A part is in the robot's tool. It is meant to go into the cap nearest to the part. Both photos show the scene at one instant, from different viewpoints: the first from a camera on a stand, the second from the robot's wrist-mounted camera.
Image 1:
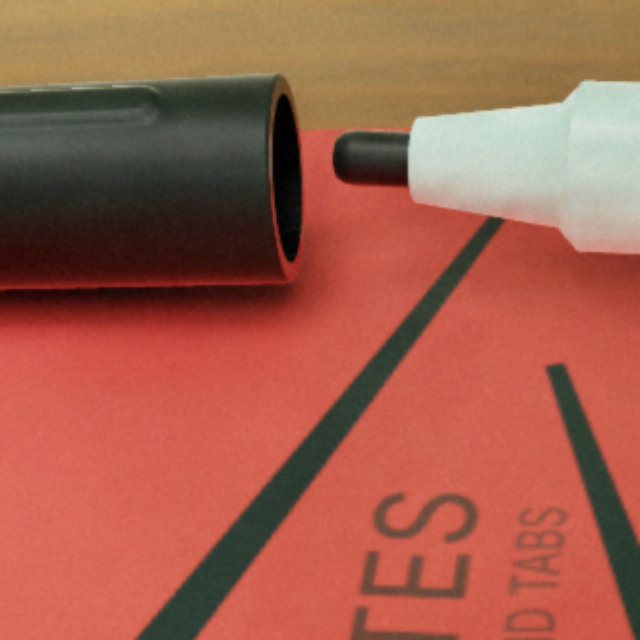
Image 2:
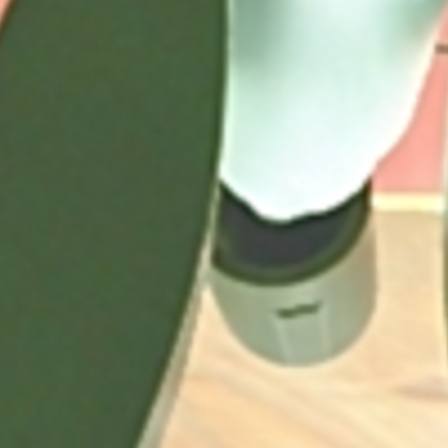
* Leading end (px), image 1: [336, 157]
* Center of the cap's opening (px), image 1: [287, 178]
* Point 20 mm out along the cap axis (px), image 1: [561, 169]
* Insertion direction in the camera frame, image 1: [-1.00, 0.02, 0.07]
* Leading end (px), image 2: [277, 199]
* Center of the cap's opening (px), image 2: [273, 188]
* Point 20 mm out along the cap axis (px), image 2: [255, 110]
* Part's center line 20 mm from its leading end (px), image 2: [294, 116]
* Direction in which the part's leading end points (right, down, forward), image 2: [0.01, 0.43, 0.90]
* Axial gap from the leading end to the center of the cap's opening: 3.9 mm
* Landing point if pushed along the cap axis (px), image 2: [280, 212]
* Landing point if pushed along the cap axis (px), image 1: [283, 159]
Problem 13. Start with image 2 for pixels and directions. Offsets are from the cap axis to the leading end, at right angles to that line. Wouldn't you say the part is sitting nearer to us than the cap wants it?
Yes
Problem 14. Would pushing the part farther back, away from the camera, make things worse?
No
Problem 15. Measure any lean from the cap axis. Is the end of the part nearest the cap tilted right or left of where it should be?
left
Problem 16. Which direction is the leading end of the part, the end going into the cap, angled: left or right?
left
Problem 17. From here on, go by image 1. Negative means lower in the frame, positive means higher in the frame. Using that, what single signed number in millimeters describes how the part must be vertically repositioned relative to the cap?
-1.4 mm
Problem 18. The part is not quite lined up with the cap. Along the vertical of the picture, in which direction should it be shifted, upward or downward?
Downward
